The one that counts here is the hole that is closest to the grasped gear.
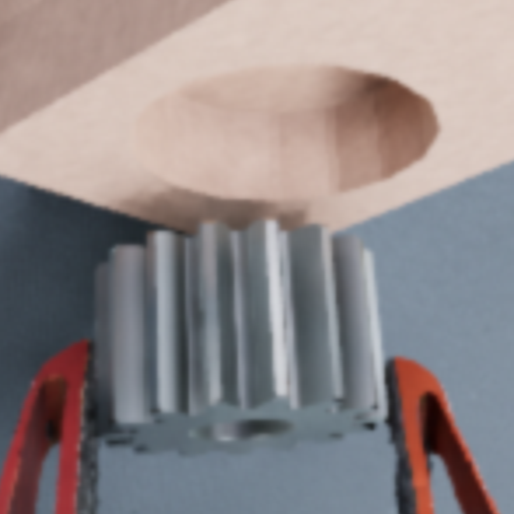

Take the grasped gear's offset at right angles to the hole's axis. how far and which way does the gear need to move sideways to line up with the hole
8.0 mm right

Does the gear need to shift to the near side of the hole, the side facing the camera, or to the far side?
near

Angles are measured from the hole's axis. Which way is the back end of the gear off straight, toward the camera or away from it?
Away from the camera, by 3.4°.

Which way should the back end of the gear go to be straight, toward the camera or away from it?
Toward the camera, by 3.4°.

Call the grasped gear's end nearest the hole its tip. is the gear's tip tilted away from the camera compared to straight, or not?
no
